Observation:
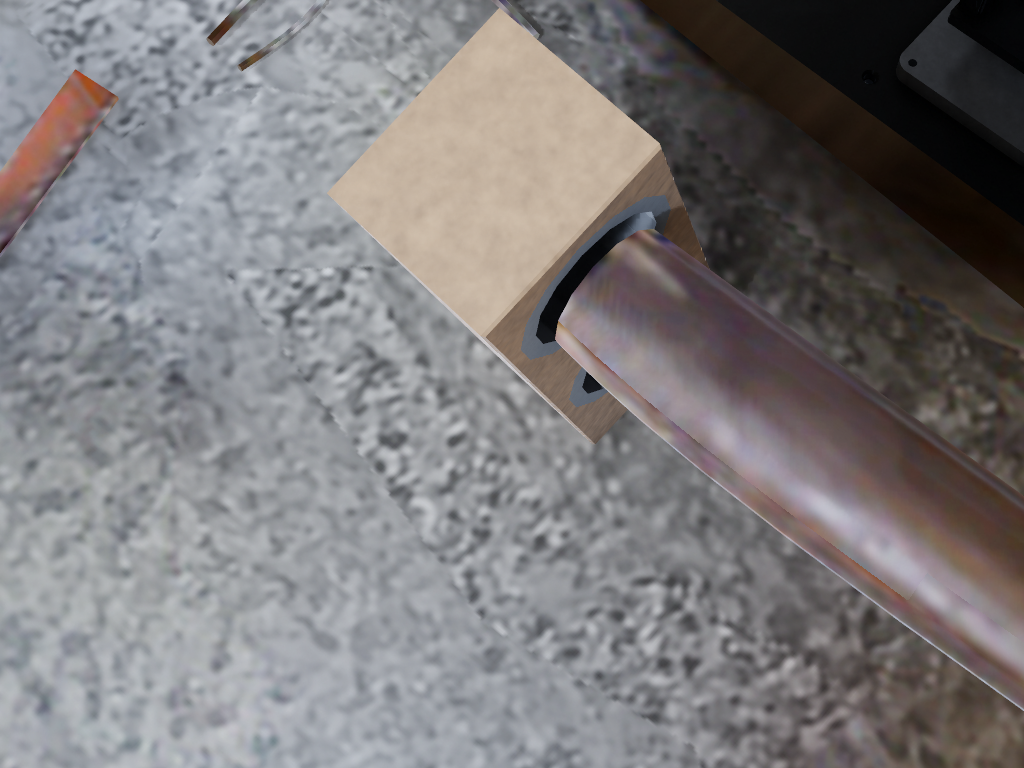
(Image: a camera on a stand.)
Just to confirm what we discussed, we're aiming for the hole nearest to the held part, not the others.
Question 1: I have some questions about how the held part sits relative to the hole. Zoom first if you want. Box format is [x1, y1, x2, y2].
[394, 0, 1024, 630]
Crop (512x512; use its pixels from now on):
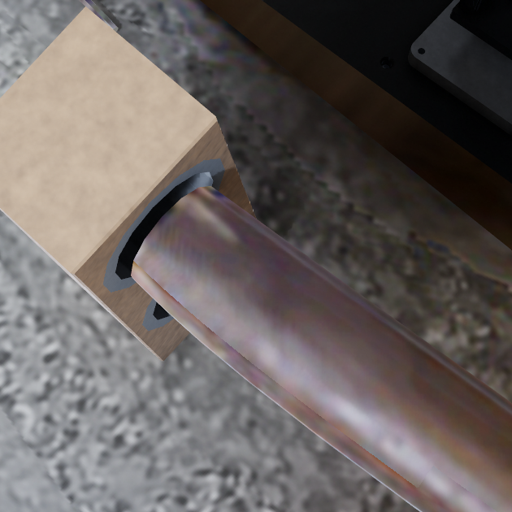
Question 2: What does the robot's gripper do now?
Swing the held part's tail end 3 deg toward the bottom of the picture and 2 deg away from the viewer, pivoting on its leading end. Then guide it straight in.
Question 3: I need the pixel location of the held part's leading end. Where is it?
(171, 233)
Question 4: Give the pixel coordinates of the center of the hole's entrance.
(164, 226)
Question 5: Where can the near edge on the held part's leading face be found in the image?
(156, 220)
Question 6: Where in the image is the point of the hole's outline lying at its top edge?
(211, 173)
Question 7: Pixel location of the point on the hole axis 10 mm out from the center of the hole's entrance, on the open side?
(199, 256)
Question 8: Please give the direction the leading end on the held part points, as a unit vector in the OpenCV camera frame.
[-0.73, -0.60, 0.33]
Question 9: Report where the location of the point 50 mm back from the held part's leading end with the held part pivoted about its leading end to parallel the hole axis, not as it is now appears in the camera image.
(351, 393)
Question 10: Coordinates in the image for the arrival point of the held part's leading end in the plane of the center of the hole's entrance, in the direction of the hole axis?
(164, 226)
